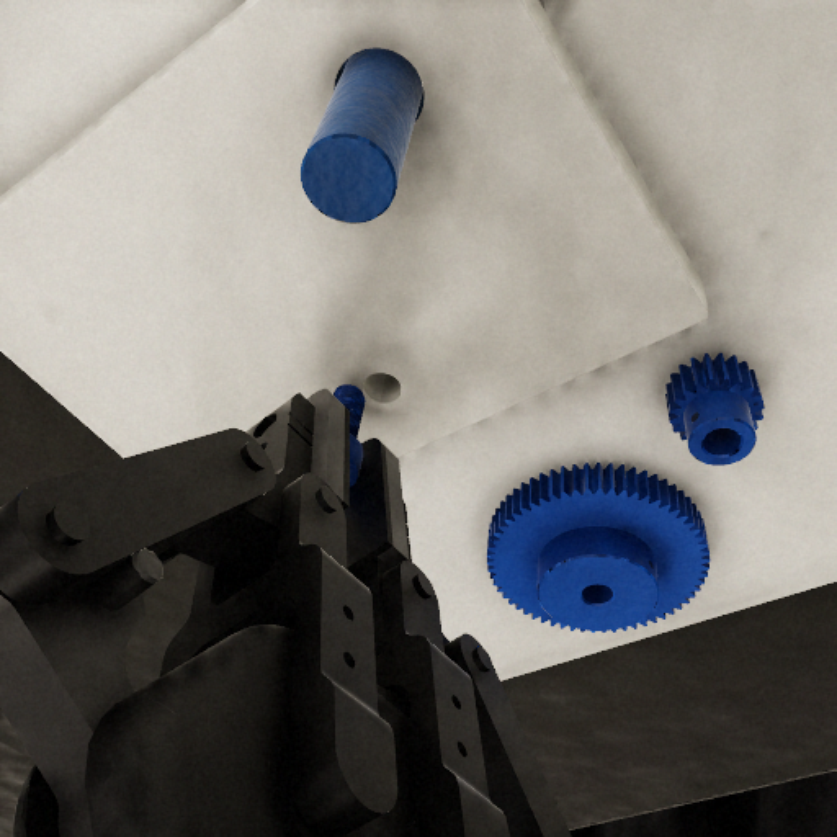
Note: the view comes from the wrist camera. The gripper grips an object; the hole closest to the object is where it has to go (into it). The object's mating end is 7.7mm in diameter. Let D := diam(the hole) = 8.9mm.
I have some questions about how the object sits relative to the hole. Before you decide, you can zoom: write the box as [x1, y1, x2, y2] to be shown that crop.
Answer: [300, 290, 470, 460]
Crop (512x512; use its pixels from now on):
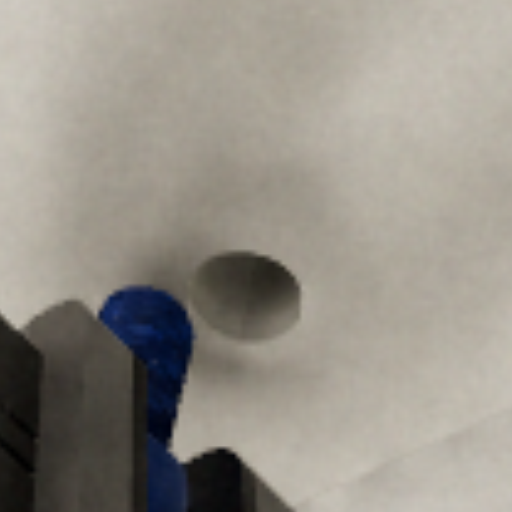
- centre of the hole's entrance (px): [245, 299]
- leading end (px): [147, 325]
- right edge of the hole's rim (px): [301, 313]
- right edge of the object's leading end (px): [195, 336]
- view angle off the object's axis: 39 degrees
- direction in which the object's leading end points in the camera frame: [0.10, -0.63, 0.77]

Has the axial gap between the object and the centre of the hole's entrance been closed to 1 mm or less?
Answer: no
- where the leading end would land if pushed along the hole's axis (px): [154, 297]
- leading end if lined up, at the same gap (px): [239, 327]

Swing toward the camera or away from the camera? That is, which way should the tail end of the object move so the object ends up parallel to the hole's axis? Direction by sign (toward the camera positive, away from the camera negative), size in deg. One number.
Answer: -2

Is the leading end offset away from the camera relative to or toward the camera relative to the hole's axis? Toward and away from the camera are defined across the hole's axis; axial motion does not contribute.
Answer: away

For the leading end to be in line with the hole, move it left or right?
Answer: right

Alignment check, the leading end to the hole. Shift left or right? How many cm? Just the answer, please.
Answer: 0.7 cm right
